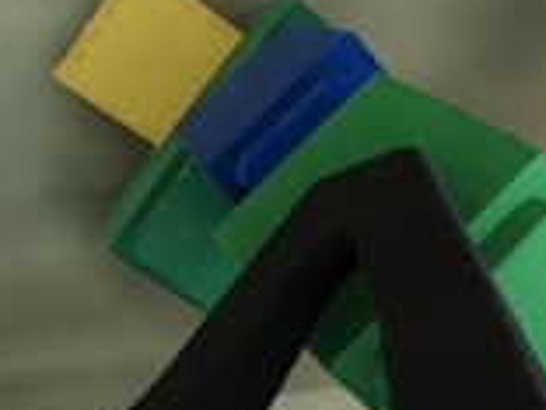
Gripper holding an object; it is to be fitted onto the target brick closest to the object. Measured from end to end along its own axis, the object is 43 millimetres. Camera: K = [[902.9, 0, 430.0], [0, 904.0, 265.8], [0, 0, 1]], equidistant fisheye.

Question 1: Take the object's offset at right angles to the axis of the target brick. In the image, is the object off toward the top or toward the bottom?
Bottom
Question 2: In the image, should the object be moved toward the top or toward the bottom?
Top
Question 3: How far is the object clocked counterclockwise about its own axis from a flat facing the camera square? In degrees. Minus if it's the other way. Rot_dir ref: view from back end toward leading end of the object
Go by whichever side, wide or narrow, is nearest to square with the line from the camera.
-7
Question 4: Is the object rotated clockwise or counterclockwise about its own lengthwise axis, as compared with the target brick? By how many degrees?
0°
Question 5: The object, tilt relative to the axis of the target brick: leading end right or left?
Left
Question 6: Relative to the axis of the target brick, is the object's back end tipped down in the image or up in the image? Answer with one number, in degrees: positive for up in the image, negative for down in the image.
-7
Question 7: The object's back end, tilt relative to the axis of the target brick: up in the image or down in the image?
Down
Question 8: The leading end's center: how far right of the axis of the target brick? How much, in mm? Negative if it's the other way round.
-3
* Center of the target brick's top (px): (351,175)
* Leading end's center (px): (357,220)
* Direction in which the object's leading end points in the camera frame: [-0.50, -0.40, 0.77]
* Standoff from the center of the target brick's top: 11 mm
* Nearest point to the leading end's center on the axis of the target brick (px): (376,191)
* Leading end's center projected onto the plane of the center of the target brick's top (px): (334,202)
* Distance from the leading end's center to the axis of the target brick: 5 mm
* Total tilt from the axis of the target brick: 10°
